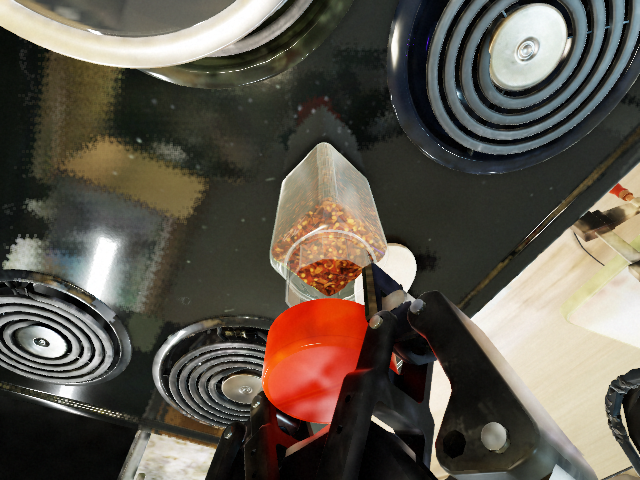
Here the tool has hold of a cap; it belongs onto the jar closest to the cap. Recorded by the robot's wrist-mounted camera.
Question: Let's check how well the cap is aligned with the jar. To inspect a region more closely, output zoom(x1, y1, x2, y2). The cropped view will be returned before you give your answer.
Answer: zoom(240, 210, 430, 400)
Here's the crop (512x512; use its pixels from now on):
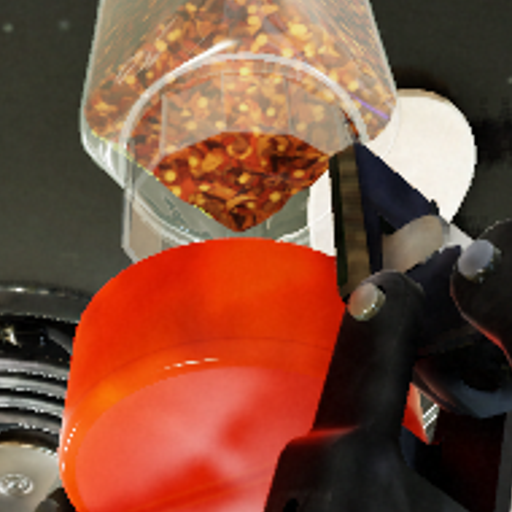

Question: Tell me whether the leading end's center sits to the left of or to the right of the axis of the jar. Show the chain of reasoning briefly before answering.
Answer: Leading end at [241, 360], jar at [247, 227]
Gap along the axis ≈ 32.9 mm
Pushed straight on, it lands at [234, 228]
Its miss has a component of 12.8 px left
Scale that way ≈ 5.09 px/mm
Offset = 12.8 / 5.09 = 2.5 mm
=> left

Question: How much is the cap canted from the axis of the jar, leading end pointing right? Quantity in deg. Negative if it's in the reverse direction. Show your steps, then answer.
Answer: Leading end at [241, 360]
20 mm back along its center line: [242, 466]
If it were straight, that would be at [245, 465]
The difference has a component of 2.9 px left
At about 6.62 px/mm, that's 2.9 / 6.62 = 0.4 mm
Its back end leans asin(0.4 / 20) = 1° that way, so its leading end points right
=> 1

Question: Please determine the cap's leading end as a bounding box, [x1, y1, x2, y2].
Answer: [73, 237, 408, 462]

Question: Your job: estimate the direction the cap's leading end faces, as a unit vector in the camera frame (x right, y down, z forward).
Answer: [0.01, -0.56, 0.83]

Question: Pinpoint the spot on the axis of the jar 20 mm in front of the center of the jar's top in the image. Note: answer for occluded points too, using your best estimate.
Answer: [252, 303]

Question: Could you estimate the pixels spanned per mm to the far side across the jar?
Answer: 3.8
